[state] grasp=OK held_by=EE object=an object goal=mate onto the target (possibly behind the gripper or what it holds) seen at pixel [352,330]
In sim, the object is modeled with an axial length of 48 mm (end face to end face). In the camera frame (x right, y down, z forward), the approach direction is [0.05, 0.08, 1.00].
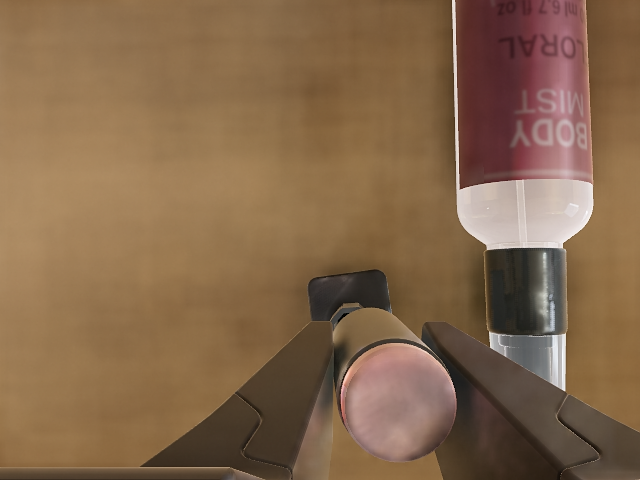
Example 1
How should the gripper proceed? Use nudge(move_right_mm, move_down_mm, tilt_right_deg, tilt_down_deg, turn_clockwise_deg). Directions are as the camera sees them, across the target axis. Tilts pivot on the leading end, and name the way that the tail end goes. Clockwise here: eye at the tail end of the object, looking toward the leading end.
nudge(-3.7, -1.4, -3, -3, 0)
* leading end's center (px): (370,348)
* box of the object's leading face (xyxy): [329, 307, 410, 388]
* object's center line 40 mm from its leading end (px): (393,393)
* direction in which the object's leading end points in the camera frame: [0.00, 0.02, 1.00]
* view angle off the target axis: 4 degrees

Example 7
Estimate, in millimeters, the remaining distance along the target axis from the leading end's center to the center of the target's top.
Can't tell exactly when looking along the axis: probably 26 to 43 mm. A side view would help.
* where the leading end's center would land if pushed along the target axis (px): (366,336)
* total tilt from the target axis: 4 degrees
